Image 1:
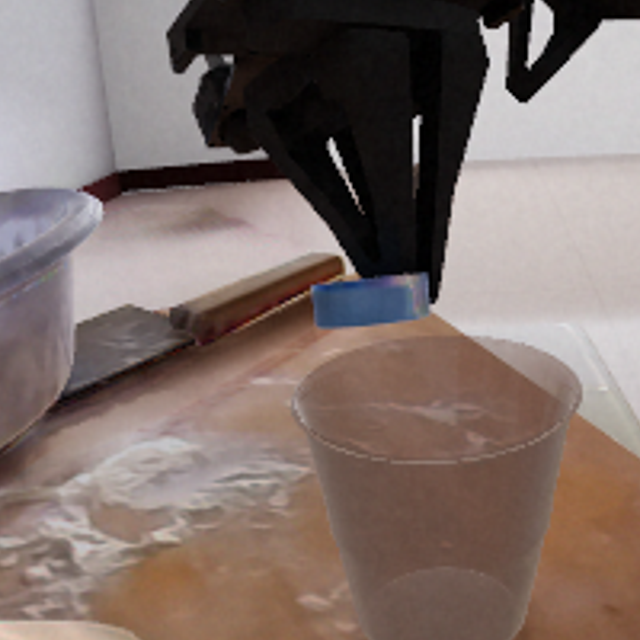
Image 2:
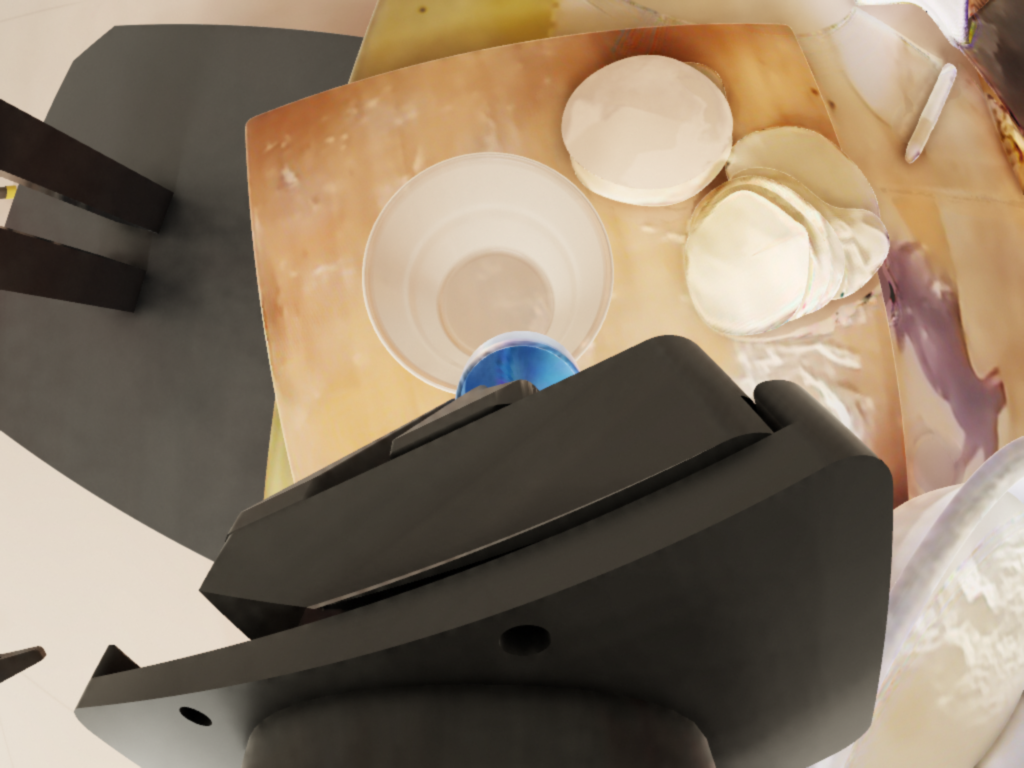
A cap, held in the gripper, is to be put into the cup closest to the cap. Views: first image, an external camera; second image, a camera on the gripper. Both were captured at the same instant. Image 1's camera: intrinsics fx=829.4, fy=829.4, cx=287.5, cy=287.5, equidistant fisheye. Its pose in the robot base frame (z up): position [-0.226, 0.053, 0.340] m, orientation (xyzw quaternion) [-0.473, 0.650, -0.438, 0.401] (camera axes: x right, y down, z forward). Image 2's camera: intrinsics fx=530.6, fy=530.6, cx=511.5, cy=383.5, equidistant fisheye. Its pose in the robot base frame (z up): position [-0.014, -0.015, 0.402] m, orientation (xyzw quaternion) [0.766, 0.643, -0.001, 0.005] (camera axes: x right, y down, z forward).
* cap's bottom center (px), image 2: [521, 390]
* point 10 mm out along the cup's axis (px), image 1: [434, 351]

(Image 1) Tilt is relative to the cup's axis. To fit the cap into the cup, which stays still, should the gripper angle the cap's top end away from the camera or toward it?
Angle the top end 17 degrees toward the camera.

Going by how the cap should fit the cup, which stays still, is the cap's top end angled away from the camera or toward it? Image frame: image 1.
The top end is angled 17 degrees away from the camera.

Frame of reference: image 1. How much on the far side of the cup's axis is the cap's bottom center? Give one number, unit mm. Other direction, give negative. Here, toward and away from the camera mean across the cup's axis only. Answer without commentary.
33

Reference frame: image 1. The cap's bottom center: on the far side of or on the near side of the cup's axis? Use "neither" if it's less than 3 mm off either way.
far side
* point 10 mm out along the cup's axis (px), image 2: [484, 261]
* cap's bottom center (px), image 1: [373, 322]
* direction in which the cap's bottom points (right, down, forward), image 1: [0.11, 0.99, 0.00]
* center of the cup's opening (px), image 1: [435, 388]
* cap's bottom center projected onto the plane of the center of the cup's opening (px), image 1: [375, 344]
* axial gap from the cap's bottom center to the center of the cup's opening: 7 mm
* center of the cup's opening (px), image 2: [486, 268]
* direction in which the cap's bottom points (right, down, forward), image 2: [0.02, -0.30, 0.95]
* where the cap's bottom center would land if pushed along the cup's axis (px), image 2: [521, 390]
